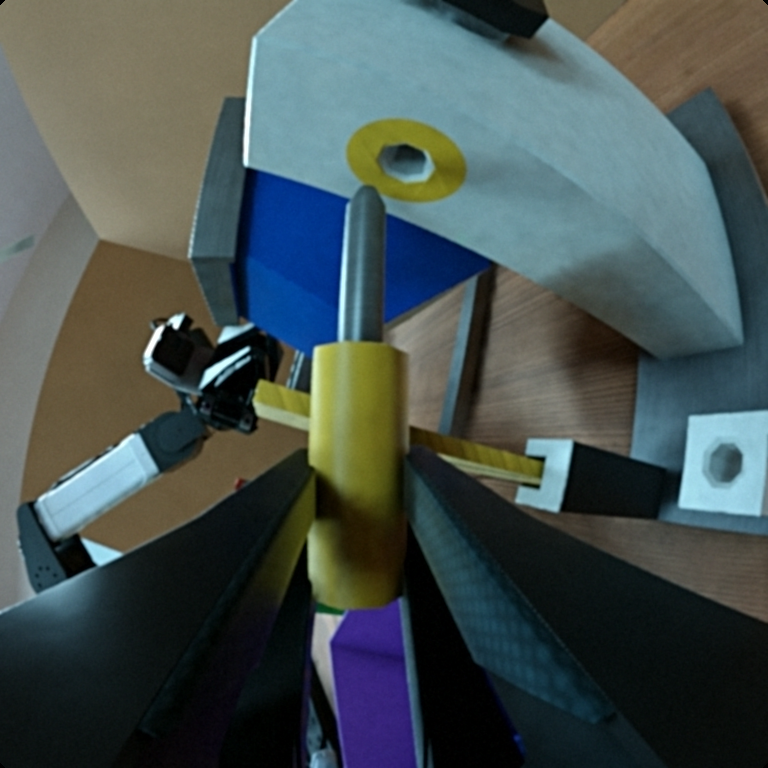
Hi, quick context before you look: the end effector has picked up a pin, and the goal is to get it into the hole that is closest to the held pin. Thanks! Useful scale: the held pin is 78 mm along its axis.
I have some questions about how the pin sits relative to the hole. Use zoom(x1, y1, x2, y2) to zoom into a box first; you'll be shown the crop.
zoom(290, 80, 510, 300)
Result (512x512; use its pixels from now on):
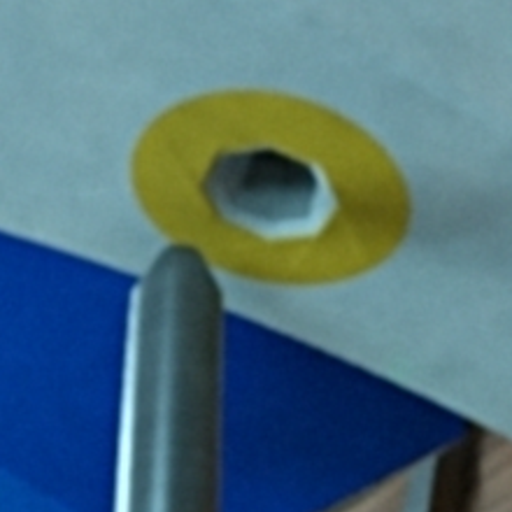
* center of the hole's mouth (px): (267, 197)
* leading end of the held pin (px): (180, 255)
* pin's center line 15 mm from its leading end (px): (173, 392)
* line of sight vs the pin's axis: 50°
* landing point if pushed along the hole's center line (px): (197, 207)
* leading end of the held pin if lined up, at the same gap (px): (253, 246)
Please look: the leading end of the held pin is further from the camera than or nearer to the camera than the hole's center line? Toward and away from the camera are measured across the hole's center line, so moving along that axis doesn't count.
further
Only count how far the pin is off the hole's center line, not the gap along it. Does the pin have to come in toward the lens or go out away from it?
in
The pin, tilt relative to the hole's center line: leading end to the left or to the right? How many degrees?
12° left
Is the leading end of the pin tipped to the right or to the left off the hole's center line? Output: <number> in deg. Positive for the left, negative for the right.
12
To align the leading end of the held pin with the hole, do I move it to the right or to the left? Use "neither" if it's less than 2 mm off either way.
right
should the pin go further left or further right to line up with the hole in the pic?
further right
